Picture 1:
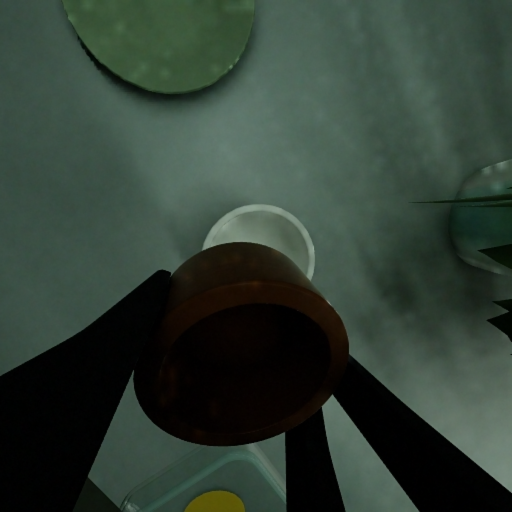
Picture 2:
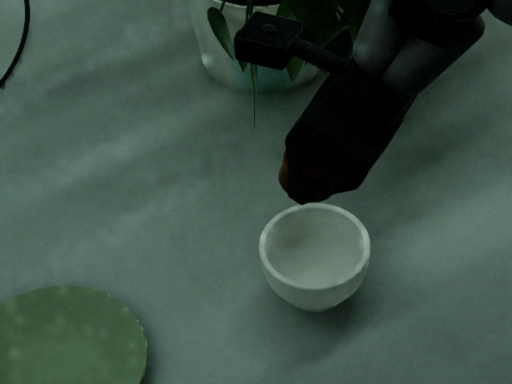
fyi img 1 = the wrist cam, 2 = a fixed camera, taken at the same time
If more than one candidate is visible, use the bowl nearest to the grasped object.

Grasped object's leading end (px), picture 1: (238, 310)
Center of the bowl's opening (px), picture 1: (259, 263)
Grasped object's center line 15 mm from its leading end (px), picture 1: (244, 342)
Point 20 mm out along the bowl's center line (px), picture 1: (263, 268)
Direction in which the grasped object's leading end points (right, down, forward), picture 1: [-0.18, -0.36, 0.91]
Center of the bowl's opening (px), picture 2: (314, 244)
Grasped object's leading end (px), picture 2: (307, 181)
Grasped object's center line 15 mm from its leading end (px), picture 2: (310, 168)
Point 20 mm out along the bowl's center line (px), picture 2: (314, 230)
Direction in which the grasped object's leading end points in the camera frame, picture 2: [-0.18, 0.68, 0.71]
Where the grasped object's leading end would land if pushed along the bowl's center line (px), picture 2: (309, 267)
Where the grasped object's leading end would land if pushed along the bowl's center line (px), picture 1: (230, 257)

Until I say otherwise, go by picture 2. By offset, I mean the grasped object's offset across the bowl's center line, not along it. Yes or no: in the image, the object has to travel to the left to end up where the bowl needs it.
No

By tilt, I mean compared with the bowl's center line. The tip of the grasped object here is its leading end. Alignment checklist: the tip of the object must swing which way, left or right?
right

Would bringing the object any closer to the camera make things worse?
Yes

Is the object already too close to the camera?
Yes

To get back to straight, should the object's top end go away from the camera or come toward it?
Toward

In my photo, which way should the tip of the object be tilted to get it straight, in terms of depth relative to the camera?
Away from the camera
